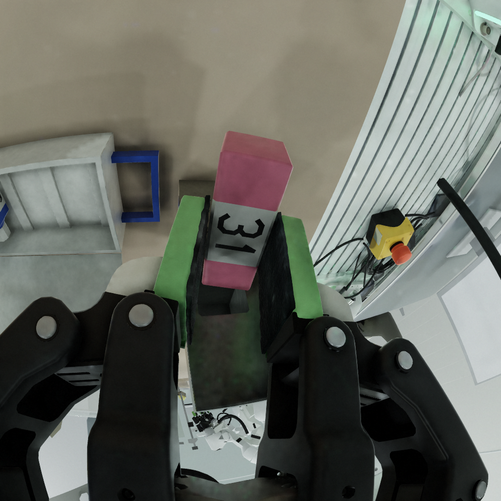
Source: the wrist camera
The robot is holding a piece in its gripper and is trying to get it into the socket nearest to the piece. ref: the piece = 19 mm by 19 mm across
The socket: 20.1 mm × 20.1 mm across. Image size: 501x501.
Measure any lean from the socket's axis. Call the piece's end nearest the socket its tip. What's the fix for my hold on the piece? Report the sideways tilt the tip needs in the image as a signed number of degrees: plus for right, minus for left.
-2°

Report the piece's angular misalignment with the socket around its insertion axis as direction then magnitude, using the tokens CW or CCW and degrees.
CW 13

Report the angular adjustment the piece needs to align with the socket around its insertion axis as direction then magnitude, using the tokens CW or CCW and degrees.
CCW 13

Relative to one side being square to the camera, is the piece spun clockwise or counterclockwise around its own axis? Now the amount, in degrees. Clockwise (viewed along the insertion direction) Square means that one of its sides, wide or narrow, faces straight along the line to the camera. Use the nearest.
7° counterclockwise

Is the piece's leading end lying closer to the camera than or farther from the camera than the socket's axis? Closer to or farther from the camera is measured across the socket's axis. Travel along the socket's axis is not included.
Farther

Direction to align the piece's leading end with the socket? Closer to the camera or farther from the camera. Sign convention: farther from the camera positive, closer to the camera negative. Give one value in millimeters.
-8.7

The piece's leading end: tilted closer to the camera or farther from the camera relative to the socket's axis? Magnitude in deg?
6° closer

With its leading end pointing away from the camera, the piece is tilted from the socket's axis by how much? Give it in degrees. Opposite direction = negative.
-6
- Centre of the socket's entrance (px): (221, 291)
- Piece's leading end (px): (226, 270)
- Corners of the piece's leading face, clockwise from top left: (206, 251), (249, 257), (249, 292), (201, 285)
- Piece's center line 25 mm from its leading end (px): (237, 223)
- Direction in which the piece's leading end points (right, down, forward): [-0.22, 0.70, 0.68]
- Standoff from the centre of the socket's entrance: 2.9 mm
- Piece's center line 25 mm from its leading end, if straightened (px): (238, 229)
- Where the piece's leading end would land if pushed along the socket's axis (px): (225, 274)
